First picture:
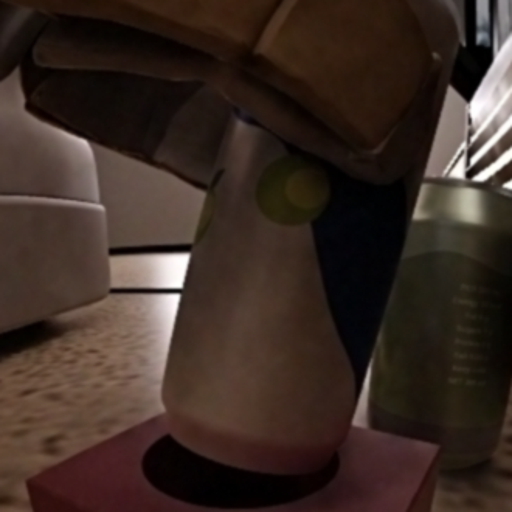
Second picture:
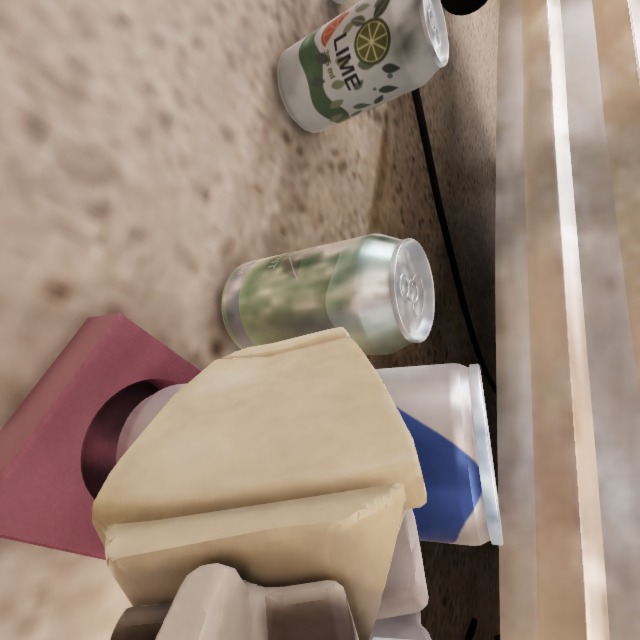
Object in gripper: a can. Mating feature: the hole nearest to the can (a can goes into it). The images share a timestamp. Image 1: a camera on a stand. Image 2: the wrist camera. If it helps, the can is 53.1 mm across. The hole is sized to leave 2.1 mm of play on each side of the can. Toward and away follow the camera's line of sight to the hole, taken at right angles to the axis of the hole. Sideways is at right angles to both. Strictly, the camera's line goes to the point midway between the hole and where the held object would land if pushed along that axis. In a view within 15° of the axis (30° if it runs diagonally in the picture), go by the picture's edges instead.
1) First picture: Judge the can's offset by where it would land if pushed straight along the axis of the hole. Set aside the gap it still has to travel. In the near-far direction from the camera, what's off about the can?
It's too near the camera.
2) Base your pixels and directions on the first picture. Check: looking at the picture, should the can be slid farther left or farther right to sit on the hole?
Farther left
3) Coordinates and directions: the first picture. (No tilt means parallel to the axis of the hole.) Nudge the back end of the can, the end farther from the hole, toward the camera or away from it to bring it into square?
Toward the camera
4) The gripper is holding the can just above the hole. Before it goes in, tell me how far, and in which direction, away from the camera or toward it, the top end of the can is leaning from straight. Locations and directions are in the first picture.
4.5 degrees, away from the camera
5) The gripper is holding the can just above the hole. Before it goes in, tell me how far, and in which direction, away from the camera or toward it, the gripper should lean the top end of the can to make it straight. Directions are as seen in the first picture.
4.5 degrees, toward the camera
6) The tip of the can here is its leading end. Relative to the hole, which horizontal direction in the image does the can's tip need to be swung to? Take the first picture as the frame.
Right
